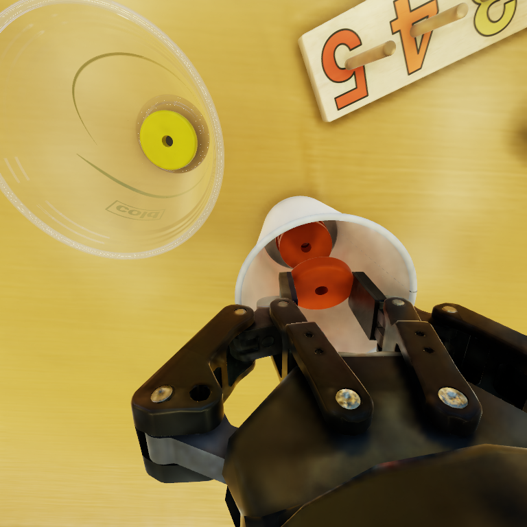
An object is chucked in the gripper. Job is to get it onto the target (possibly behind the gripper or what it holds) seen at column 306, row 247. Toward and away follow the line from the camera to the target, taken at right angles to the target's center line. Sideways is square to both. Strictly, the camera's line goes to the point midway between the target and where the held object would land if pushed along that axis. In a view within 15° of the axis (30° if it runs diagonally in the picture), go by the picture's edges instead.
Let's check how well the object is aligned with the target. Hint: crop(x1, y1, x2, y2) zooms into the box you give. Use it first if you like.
crop(220, 180, 370, 330)
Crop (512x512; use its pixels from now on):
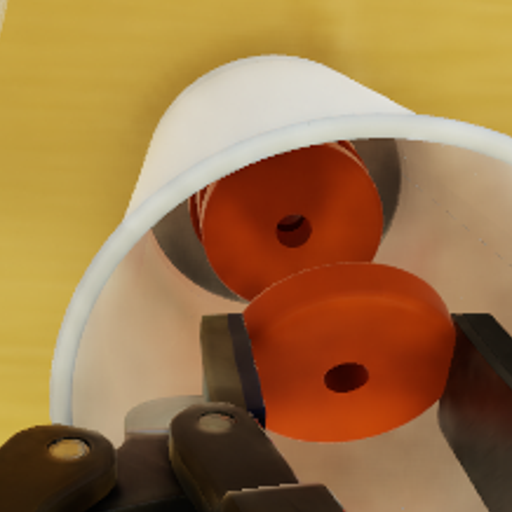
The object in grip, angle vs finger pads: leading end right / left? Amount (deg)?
left, 2°
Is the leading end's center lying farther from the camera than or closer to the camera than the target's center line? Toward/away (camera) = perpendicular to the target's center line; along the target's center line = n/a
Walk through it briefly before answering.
Leading end at [336, 337], target at [294, 231]
Gap along the axis ≈ 41.4 mm
Pushed straight on, it lands at [300, 246]
Its miss has a component of 16.2 px farther from the camera
Scale that way ≈ 4.36 px/mm
Offset = 16.2 / 4.36 = 3.7 mm
So: farther
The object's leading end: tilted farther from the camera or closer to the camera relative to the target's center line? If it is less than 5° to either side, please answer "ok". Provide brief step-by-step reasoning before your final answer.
If it were straight, the object would be seen about 30° from end-on
It's seen about 49° from end-on
Its back end leans 49 - 30 = 19° farther from the camera, so its leading end points closer to the camera
So: closer
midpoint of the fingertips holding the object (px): [339, 361]
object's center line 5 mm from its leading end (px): [341, 359]
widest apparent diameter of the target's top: 183 px
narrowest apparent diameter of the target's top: 164 px
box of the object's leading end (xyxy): [227, 257, 447, 406]
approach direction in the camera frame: [-0.01, -0.42, 0.91]
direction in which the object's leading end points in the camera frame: [-0.04, -0.70, 0.72]
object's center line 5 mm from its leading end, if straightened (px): [342, 351]
